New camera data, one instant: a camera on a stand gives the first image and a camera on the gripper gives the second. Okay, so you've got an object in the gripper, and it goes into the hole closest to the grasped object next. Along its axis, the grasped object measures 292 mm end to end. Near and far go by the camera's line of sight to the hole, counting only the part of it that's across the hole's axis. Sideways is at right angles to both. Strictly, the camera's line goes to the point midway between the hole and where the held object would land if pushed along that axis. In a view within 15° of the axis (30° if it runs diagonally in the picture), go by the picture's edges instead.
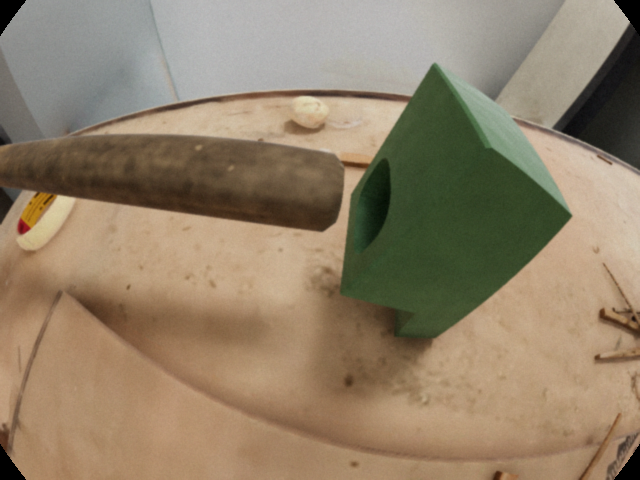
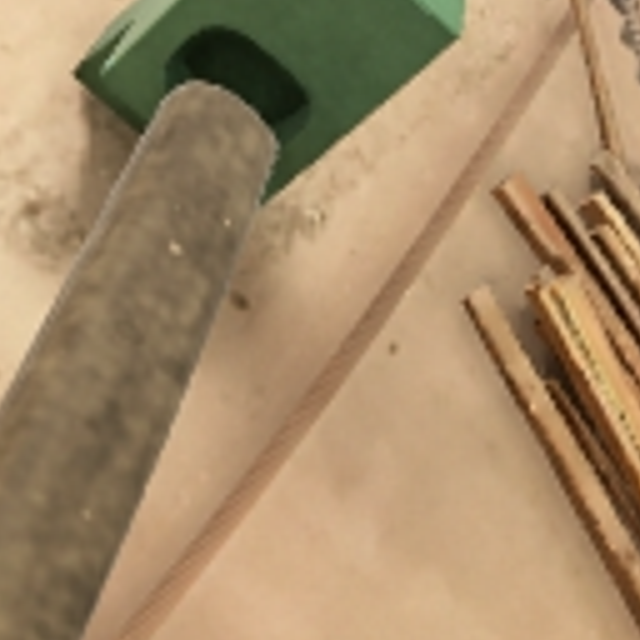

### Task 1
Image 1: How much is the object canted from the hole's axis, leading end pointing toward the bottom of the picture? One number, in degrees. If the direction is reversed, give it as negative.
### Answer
-9.7
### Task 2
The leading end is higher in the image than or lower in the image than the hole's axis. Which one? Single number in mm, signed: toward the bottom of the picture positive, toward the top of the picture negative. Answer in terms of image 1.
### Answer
0.2
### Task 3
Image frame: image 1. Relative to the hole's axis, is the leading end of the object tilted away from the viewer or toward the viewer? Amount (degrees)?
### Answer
toward, 4.1°
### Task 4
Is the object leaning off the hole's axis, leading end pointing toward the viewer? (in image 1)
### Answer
yes
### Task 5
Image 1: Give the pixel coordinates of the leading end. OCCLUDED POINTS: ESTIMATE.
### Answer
(339, 193)
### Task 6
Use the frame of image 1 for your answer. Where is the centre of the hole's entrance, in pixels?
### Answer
(370, 204)
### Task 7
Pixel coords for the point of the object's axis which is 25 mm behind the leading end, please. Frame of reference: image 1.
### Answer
(256, 180)
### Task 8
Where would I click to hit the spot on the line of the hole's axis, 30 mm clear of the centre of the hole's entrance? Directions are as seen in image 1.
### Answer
(275, 171)
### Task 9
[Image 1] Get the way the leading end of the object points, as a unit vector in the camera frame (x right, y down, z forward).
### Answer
[0.99, 0.15, 0.07]
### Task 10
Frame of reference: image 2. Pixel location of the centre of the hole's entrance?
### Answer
(235, 93)
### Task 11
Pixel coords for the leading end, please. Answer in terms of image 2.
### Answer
(222, 119)
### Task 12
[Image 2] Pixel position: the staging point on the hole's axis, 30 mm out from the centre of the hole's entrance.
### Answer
(200, 172)
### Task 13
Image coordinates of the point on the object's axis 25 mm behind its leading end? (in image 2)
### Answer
(184, 205)
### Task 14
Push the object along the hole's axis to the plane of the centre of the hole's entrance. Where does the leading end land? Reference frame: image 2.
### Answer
(234, 94)
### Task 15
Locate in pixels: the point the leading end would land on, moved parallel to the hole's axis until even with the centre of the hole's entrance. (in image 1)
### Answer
(370, 204)
